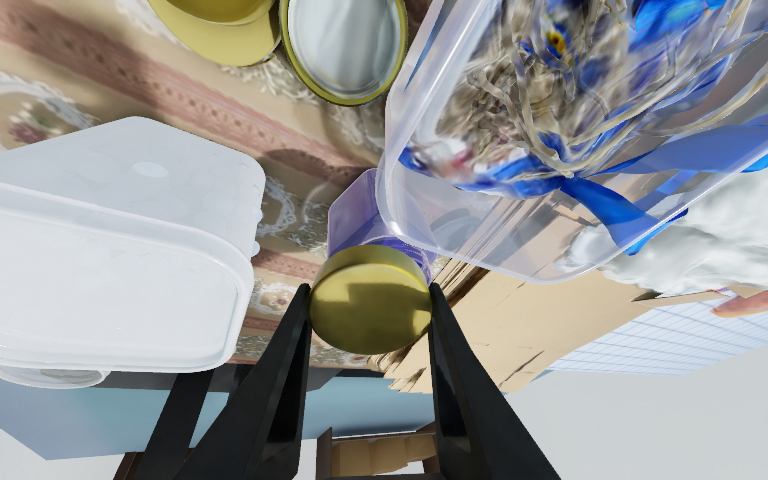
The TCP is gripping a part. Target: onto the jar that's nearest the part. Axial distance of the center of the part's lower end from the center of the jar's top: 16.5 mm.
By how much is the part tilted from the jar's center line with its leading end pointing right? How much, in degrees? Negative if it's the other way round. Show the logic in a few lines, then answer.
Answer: Leading end at [370, 292]
10 mm back along its center line: [370, 307]
If it were straight, that would be at [372, 309]
The difference has a component of 1.9 px left
At about 2.12 px/mm, that's 1.9 / 2.12 = 0.9 mm
Its back end leans asin(0.9 / 10) = 5° that way, so its leading end points right
Final answer: 5
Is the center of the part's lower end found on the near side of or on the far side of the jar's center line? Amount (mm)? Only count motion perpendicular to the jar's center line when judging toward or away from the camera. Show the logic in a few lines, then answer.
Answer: Leading end at [370, 292], jar at [390, 285]
Gap along the axis ≈ 16.5 mm
Pushed straight on, it lands at [367, 268]
Its miss has a component of 21.3 px to the near side
Scale that way ≈ 1.08 px/mm
Offset = 21.3 / 1.08 = 19.7 mm
Final answer: Near side, 19.7 mm
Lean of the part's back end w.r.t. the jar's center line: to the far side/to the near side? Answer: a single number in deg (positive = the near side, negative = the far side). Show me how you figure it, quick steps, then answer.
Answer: Leading end at [370, 292]
10 mm back along its center line: [370, 307]
If it were straight, that would be at [372, 309]
The difference has a component of 2.7 px to the near side
At about 1.17 px/mm, that's 2.7 / 1.17 = 2.3 mm
Its back end leans asin(2.3 / 10) = 13° that way, so its leading end points to the far side
Final answer: 13
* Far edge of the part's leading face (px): [377, 331]
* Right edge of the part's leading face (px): [426, 285]
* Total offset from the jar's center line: 22.8 mm
